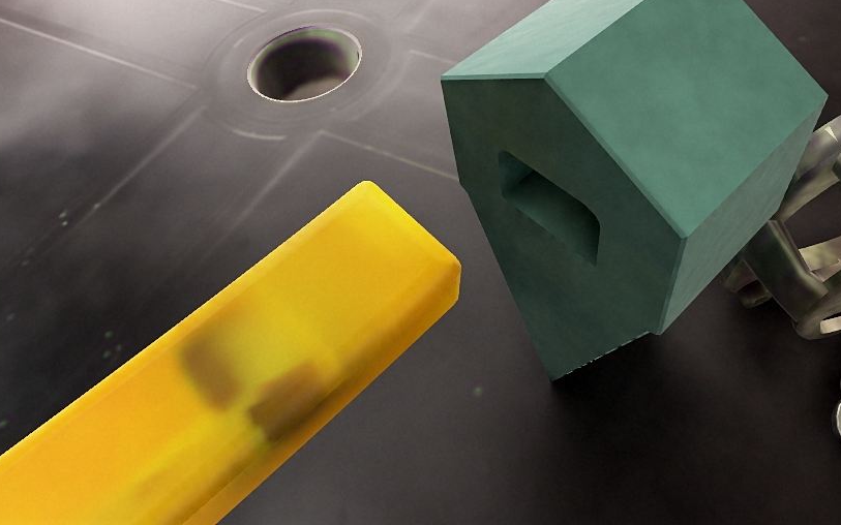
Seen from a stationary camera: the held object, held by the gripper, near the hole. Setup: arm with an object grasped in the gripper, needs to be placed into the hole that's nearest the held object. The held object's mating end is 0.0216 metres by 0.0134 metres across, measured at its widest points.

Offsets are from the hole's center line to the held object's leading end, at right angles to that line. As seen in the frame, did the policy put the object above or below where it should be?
Above
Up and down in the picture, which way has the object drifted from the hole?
Up
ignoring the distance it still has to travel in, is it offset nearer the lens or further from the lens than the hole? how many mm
nearer the lens, 6 mm
